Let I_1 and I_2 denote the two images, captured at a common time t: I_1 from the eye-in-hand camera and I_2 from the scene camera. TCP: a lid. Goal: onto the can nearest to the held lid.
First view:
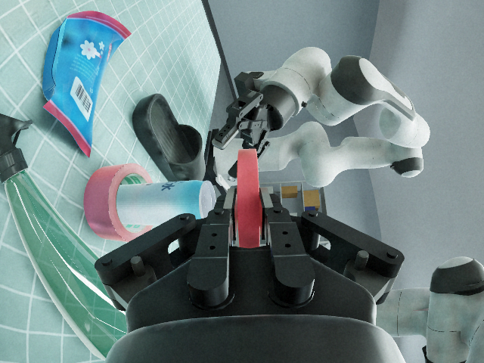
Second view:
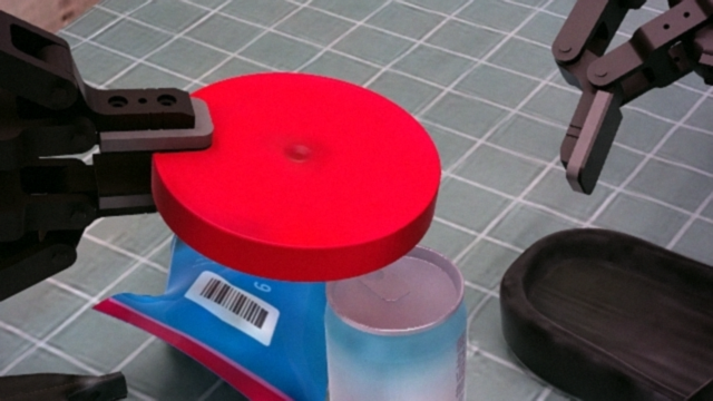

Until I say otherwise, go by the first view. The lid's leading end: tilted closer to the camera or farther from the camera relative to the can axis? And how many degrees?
Closer, 9°
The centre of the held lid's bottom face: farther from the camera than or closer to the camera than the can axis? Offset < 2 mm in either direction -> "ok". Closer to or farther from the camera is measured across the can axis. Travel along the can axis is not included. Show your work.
The first view: leading end at (240,203), can at (209,203)
The second view: leading end at (294,187), can at (395,284)
Let g be the gap along the axis, d the offset away from the first view's camera, and s the offset downward in the first view
s ≈ 1.5 mm
In the first view it looks 27.6 mm out along the axis: 0.94 g + 0.33 d = 27.6
In the second view it looks -33.5 mm across the axis (right is positive): 0.99 d - 0.16 s = -33.5
Solving: g = 41.2 mm, d = -33.6 mm
Answer: Closer
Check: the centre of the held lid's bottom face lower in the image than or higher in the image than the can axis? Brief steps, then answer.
Leading end at (240,203), can at (209,203)
Gap along the axis ≈ 40.9 mm
Pushed straight on, it lands at (197,204)
Its miss has a component of 1.4 px down in the image
Scale that way ≈ 0.98 px/mm
Offset = 1.4 / 0.98 = 1.4 mm
Answer: Lower
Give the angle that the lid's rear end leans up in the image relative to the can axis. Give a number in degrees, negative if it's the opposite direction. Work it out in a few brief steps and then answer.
Leading end at (240,203)
10 mm back along its center line: (251,203)
If it were straight, that would be at (251,203)
The difference has a component of 0.2 px down in the image
At about 1.12 px/mm, that's 0.2 / 1.12 = 0.2 mm
Its rear end leans asin(0.2 / 10) = 1° that way, so its leading end points up in the image
Answer: -1
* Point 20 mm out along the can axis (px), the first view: (227,202)
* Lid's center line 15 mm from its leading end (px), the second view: (298,152)
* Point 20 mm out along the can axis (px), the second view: (394,240)
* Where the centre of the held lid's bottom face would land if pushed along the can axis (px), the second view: (301,279)
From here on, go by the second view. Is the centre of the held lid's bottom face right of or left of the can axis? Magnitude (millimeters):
Left, 33.3 mm
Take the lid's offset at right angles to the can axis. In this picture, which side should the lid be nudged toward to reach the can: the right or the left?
It should be nudged toward the right.
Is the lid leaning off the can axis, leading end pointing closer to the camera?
No
